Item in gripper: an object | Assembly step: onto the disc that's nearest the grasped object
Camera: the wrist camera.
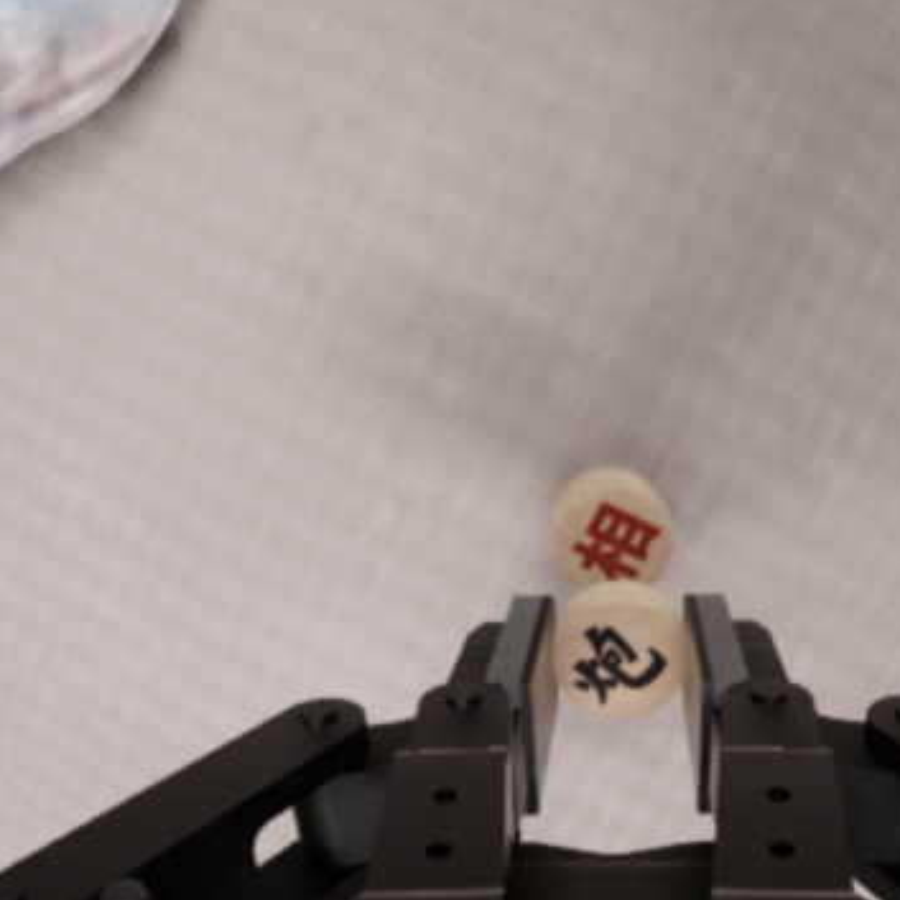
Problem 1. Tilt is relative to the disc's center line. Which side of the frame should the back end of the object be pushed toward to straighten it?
Right
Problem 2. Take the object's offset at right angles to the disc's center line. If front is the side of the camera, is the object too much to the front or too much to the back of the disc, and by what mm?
Too much to the back, 12.7 mm.
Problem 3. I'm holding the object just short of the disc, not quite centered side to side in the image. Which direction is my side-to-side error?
Leftward.
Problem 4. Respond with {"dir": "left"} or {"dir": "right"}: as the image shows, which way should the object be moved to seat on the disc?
{"dir": "right"}
